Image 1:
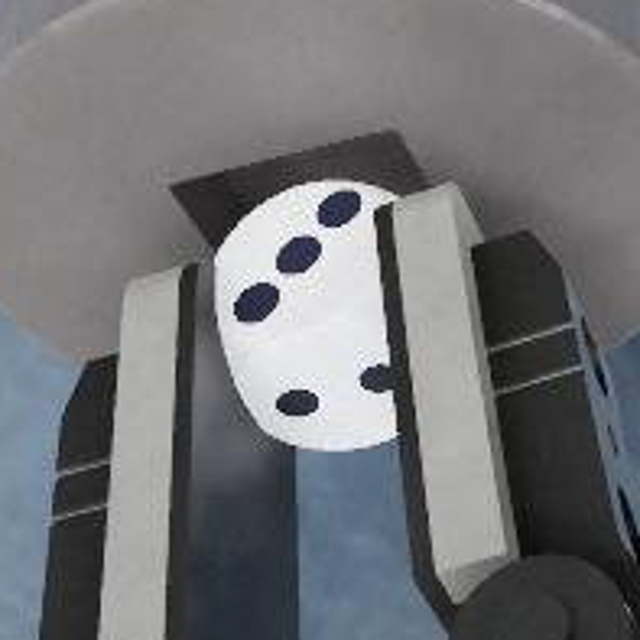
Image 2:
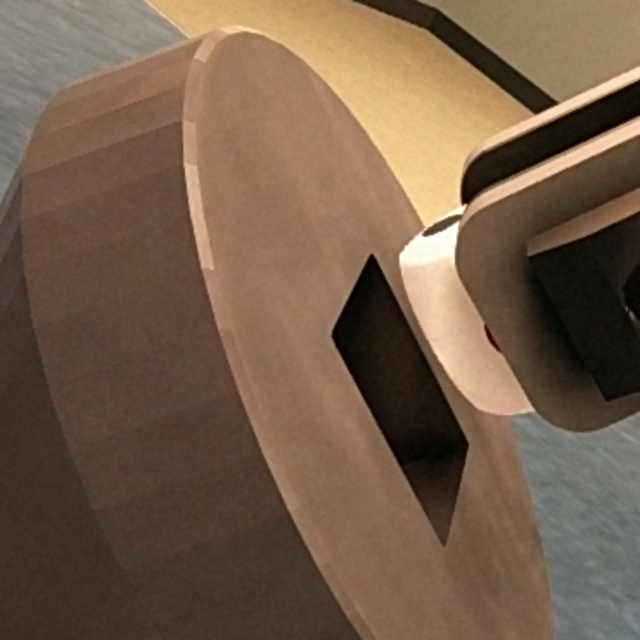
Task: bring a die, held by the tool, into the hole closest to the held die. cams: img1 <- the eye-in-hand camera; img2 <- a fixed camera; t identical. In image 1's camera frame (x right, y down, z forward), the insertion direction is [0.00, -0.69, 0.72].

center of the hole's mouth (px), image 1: (326, 228)
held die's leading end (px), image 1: (332, 243)
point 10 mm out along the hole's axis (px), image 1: (323, 318)
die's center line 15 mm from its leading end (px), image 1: (338, 376)
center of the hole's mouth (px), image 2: (407, 395)
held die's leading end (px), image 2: (442, 333)
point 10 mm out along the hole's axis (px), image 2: (506, 361)
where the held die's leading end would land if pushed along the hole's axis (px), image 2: (392, 350)
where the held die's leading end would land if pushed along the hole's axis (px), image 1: (333, 198)
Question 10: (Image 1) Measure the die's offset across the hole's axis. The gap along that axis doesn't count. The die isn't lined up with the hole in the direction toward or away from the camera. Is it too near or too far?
Too near
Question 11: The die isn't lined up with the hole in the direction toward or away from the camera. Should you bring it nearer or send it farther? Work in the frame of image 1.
Farther
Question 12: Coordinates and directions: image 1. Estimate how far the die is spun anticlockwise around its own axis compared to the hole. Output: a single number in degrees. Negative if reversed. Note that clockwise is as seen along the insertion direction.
0
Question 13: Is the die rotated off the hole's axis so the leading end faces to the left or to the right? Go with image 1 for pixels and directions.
left
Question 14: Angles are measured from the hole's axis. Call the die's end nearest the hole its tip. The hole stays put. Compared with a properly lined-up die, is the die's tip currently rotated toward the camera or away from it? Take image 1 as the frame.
The tip is rotated 6° away from the camera.
